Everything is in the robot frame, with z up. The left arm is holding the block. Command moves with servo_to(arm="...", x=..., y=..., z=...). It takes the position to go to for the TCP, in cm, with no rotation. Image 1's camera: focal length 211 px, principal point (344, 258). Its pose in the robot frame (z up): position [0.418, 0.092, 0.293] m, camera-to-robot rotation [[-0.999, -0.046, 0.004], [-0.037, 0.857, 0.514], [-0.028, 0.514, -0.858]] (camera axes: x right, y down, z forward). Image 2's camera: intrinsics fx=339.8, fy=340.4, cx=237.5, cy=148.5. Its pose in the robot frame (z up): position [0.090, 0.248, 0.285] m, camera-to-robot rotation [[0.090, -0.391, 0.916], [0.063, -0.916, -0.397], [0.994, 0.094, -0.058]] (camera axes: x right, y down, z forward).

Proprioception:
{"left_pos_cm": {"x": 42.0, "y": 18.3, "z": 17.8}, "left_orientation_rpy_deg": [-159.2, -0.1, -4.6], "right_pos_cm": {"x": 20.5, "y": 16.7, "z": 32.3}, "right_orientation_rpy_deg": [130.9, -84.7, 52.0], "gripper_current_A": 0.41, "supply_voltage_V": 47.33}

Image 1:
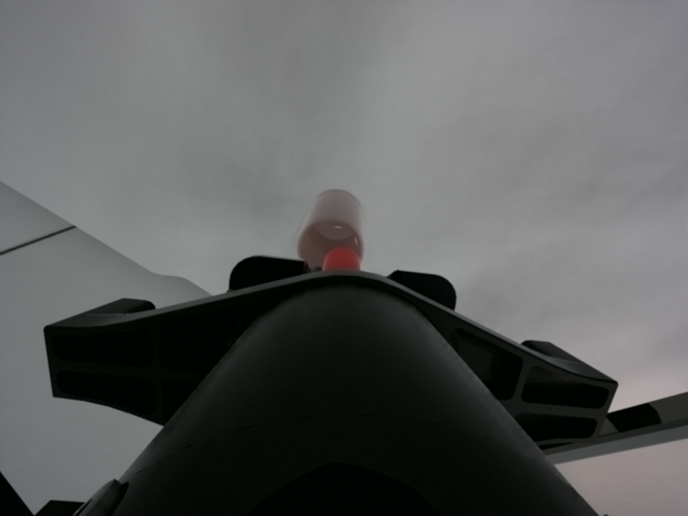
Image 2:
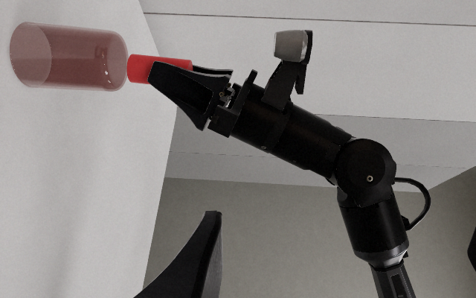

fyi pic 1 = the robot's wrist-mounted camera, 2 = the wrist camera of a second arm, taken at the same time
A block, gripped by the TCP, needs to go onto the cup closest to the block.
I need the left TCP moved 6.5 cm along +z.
servo_to(arm="left", x=42.0, y=18.3, z=24.3)
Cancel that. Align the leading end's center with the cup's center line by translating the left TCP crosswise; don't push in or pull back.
servo_to(arm="left", x=43.1, y=18.6, z=17.8)
